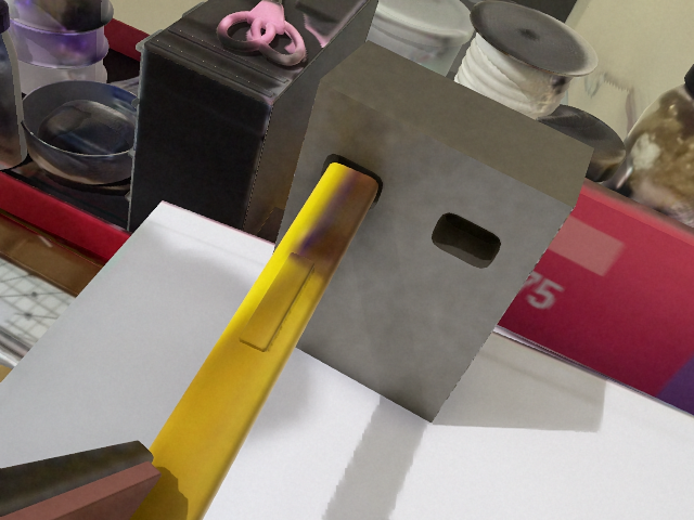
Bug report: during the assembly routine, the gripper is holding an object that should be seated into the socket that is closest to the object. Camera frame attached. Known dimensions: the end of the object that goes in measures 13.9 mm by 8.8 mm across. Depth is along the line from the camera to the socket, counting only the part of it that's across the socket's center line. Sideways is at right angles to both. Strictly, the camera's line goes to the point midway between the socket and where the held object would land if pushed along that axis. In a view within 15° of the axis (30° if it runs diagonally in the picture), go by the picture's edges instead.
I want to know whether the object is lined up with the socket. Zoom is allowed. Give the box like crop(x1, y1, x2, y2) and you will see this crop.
crop(180, 90, 440, 350)
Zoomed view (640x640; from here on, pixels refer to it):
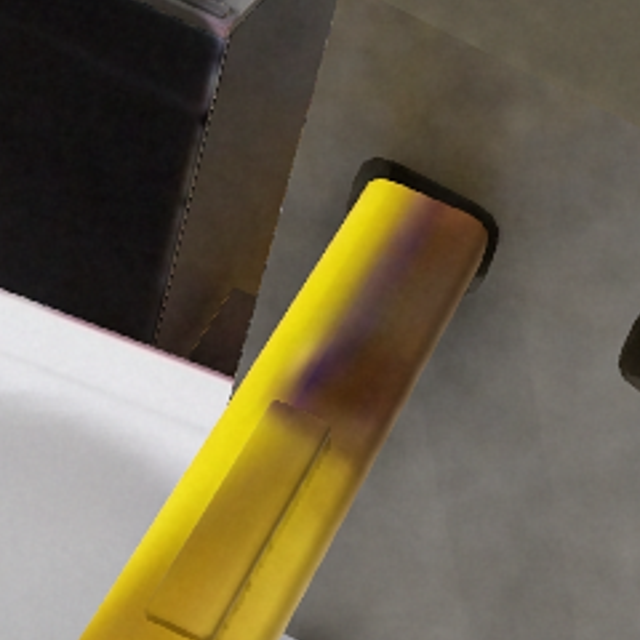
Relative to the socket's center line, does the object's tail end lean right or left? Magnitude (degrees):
right, 7°
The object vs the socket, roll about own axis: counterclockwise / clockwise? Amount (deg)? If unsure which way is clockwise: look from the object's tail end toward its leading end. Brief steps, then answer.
Across its leading end, its midline runs from (372, 192) to (485, 241)
Matched to the socket, that would run from (372, 192) to (484, 241)
So it's rolled about 1° counterclockwise
So: counterclockwise, 1°
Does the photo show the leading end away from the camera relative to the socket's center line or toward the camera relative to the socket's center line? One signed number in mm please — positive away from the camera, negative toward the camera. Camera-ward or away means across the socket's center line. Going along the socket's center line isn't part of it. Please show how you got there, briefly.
Leading end at (428, 216), socket at (420, 227)
Gap along the axis ≈ 2.6 mm
Pushed straight in, it lands at (438, 205)
Its miss has a component of 28.2 px toward the camera
Scale that way ≈ 7.49 px/mm
Offset = 28.2 / 7.49 = 3.8 mm
So: -3.8
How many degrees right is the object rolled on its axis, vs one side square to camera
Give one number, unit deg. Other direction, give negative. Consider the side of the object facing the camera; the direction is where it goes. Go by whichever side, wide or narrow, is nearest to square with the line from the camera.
-10
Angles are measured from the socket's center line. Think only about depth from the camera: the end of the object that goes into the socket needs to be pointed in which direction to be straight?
Away from the camera
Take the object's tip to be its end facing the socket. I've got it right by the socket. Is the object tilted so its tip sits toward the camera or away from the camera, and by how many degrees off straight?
Tip toward the camera, 6°
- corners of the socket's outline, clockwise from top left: (364, 145), (508, 219), (474, 305), (337, 234)
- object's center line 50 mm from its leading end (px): (222, 569)
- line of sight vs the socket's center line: 38°
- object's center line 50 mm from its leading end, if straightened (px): (186, 498)
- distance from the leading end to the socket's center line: 3.8 mm
